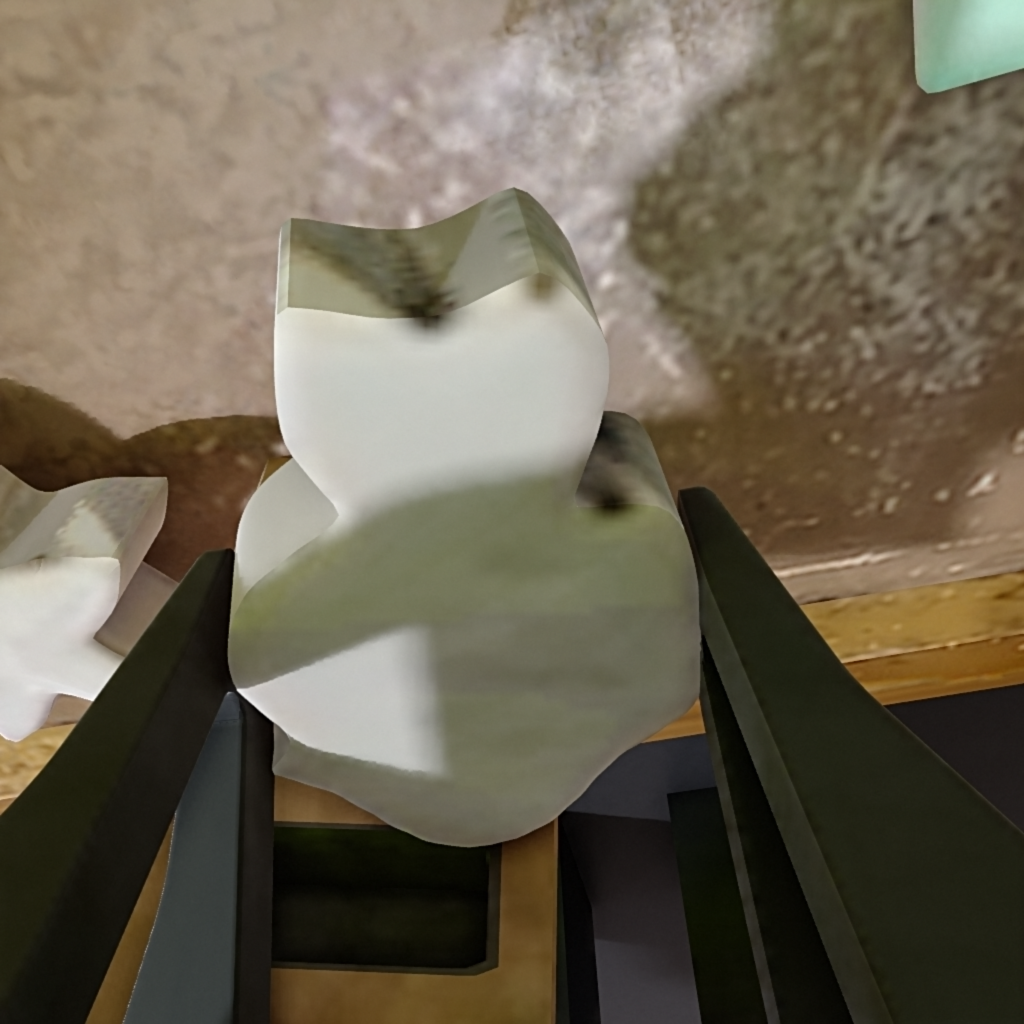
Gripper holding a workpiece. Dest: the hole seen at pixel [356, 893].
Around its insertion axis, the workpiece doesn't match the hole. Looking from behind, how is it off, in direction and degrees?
Counter-clockwise by 8.0°
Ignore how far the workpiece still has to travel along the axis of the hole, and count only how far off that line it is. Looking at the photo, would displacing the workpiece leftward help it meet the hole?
Yes
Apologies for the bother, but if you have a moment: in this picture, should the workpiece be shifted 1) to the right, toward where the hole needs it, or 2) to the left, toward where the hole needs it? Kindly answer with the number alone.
2
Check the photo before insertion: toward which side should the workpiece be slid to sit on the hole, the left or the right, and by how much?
The left, 15.8 mm
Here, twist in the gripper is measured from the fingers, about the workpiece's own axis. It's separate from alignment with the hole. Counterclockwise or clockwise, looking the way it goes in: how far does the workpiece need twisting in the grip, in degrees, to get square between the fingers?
clockwise, 2.8 degrees
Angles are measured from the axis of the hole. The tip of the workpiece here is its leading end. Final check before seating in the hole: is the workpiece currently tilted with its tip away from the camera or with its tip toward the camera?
It is tilted with its tip 3.8° away from the camera.
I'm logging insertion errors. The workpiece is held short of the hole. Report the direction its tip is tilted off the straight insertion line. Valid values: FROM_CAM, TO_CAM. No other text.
FROM_CAM
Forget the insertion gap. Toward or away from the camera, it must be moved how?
Toward the camera
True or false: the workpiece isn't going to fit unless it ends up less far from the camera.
True
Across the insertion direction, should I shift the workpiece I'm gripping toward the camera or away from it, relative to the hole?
I should shift it toward the camera.
